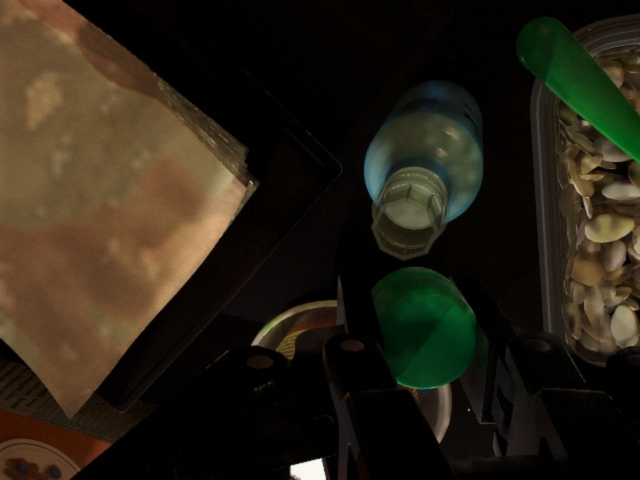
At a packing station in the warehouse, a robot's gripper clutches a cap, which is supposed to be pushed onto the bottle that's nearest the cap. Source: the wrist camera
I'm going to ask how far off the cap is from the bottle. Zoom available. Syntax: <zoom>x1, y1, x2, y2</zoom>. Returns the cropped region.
<zoom>290, 170, 540, 420</zoom>
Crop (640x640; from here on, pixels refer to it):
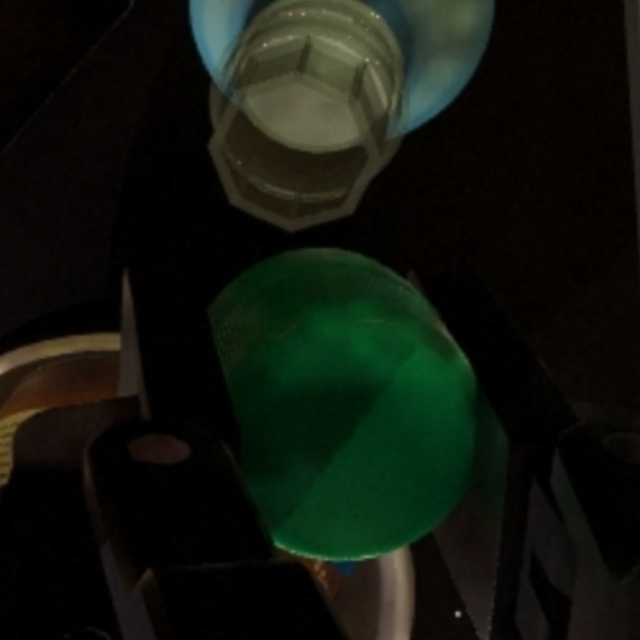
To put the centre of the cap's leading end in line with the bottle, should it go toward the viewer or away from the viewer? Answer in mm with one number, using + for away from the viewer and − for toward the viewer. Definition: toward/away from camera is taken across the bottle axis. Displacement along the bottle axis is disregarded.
-6.8
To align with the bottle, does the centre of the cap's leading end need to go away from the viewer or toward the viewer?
toward
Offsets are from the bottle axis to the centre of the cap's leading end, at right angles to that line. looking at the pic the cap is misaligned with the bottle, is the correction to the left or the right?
to the left
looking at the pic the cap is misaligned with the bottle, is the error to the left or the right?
to the right
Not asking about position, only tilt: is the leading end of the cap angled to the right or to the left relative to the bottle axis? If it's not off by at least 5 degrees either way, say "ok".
left
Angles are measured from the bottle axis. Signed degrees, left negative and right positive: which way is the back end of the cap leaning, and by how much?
+13°
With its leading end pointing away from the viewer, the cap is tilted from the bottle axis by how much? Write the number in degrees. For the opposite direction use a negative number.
11
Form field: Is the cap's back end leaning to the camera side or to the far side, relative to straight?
The back end leans 11° to the camera side.
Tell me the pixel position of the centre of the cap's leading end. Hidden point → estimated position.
(313, 366)
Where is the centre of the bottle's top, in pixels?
(293, 152)
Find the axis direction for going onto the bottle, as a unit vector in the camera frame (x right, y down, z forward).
[0.23, -0.37, 0.90]
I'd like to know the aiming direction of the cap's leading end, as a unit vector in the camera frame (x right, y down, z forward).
[-0.04, -0.24, 0.97]
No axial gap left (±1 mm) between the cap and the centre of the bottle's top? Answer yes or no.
no
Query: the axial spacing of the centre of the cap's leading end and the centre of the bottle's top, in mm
38.3 mm
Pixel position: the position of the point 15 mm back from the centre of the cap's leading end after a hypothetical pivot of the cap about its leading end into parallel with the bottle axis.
(298, 443)
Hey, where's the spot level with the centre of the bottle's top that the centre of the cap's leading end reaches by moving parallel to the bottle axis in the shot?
(343, 218)
